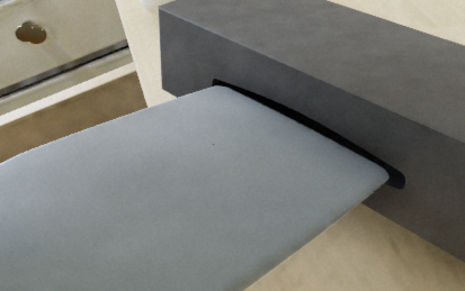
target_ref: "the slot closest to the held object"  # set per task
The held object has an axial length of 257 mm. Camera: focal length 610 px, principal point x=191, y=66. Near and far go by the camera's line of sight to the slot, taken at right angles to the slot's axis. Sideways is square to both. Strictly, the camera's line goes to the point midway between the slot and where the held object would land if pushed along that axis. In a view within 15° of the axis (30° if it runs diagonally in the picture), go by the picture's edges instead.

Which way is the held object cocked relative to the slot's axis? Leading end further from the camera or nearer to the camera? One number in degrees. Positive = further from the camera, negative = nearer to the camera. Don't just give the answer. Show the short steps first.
If it were straight, the held object would be seen about 48° from end-on
It's seen about 46° from end-on
Its back end leans 48 - 46 = 2° nearer to the camera, so its leading end points further from the camera
Answer: 2
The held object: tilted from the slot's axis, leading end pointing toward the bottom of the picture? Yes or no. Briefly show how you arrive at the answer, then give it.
Leading end at x=297, y=123
50 mm back along its center line: x=133, y=207
If it were straight, that would be at x=134, y=218
The difference has a component of 9.9 px toward the top of the picture
At about 5.16 px/mm, that's 9.9 / 5.16 = 1.9 mm
Its back end leans asin(1.9 / 50) = 2° that way, so its leading end points toward the bottom of the picture
Answer: yes
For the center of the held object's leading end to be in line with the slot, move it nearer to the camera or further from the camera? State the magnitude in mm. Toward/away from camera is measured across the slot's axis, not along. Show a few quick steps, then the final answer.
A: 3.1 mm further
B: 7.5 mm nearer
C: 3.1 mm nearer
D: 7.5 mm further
Leading end at x=297, y=123, slot at x=295, y=126
Gap along the axis ≈ 1.7 mm
Pushed straight in, it lands at x=302, y=120
Its miss has a component of 8.5 px nearer to the camera
Scale that way ≈ 2.72 px/mm
Offset = 8.5 / 2.72 = 3.1 mm
Answer: A
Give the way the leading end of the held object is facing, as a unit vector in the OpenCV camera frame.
[0.75, -0.28, 0.61]
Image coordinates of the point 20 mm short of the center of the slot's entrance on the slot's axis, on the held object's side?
x=240, y=159
